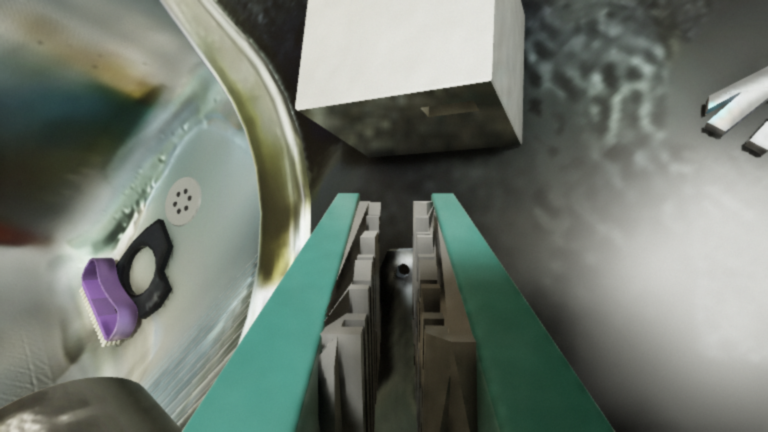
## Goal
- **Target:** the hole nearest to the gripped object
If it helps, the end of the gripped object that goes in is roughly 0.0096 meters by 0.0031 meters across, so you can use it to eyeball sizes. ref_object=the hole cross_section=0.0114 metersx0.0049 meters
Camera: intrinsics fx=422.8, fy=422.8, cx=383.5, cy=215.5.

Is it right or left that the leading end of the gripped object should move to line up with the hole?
right

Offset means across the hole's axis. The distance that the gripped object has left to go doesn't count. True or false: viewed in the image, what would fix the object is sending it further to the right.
True

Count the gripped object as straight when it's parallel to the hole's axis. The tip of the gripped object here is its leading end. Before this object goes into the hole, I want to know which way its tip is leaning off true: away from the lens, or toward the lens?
Toward the lens

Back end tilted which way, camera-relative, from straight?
Away from the camera.

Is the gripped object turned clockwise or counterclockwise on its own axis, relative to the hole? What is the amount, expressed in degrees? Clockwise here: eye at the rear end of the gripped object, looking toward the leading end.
clockwise, 14°

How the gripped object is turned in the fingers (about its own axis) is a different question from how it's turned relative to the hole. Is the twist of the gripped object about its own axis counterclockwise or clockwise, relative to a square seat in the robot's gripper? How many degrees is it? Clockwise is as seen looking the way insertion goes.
counterclockwise, 13°

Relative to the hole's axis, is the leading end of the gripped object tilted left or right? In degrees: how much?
right, 1°

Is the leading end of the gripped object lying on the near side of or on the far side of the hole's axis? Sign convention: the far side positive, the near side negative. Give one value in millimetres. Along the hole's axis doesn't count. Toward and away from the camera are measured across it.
-2.5
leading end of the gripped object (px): (405, 248)
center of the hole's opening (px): (449, 109)
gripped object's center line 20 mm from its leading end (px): (398, 348)
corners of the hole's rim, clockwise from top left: (420, 107), (473, 100), (479, 110), (428, 117)
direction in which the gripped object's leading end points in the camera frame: [0.07, -1.00, -0.07]
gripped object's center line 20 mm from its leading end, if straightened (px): (397, 355)
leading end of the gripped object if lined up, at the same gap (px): (442, 252)
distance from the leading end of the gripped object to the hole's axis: 7.7 mm
